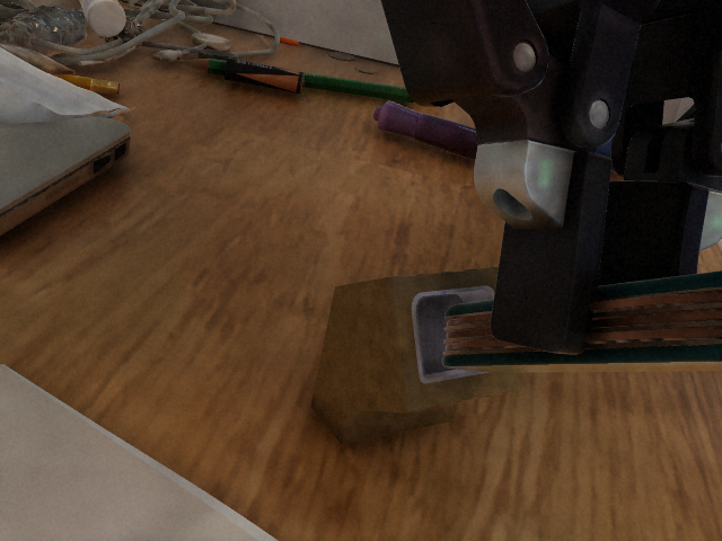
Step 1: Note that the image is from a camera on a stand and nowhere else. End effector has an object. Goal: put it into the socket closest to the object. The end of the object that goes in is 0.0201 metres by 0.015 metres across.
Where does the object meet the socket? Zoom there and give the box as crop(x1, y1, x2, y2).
crop(350, 150, 720, 520)
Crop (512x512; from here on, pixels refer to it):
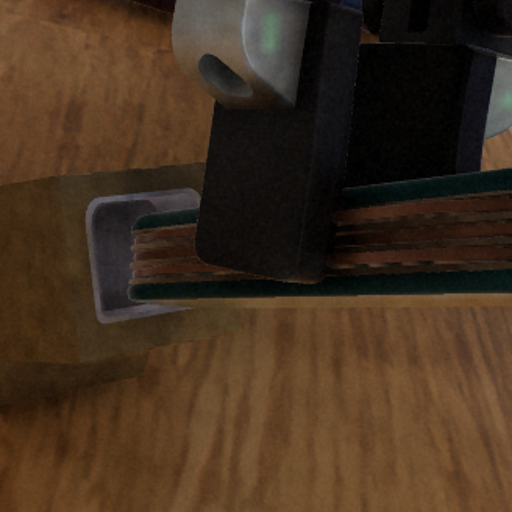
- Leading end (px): (152, 263)
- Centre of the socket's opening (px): (151, 253)
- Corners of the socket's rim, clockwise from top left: (88, 204), (197, 192), (211, 299), (102, 318)
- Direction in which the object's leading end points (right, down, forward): [-0.50, 0.11, 0.86]
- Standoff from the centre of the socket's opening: 0.7 mm
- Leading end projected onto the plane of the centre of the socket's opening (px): (150, 264)
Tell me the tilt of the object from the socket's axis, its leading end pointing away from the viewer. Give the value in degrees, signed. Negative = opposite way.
1
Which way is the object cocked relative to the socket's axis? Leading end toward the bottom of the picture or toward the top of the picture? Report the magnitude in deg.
0 deg
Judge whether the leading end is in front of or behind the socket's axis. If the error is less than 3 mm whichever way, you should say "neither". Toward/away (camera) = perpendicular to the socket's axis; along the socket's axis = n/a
neither
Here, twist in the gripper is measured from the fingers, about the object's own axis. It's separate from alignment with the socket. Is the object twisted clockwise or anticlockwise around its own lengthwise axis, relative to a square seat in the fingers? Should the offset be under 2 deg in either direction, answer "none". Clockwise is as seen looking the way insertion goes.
none
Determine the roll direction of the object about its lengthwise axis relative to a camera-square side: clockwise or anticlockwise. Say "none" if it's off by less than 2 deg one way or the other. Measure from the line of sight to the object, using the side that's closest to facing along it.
Clockwise
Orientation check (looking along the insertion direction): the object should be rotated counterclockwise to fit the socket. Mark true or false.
True
